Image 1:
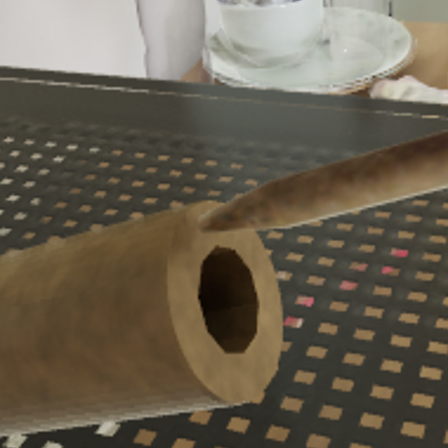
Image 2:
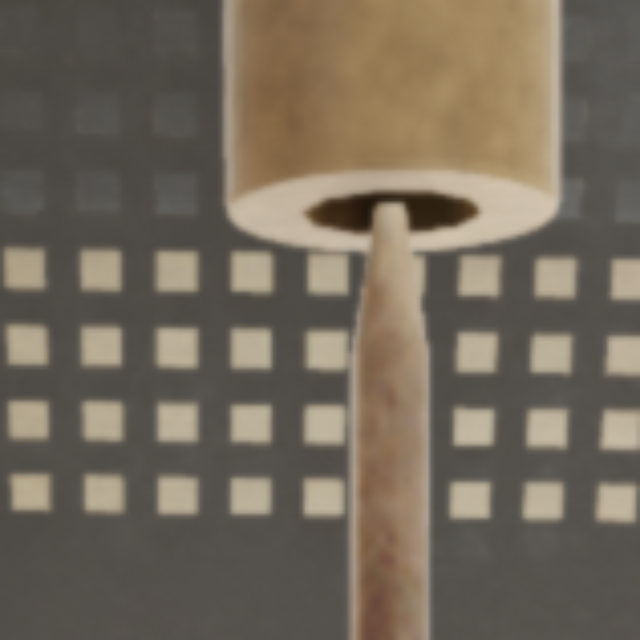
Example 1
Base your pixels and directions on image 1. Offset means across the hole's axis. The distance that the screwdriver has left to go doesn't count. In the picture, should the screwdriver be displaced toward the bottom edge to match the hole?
Yes
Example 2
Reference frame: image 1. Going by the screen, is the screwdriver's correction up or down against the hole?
The correction is down on the screen.
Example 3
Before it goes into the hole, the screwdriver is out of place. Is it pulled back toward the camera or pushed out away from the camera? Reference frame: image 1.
Pulled back
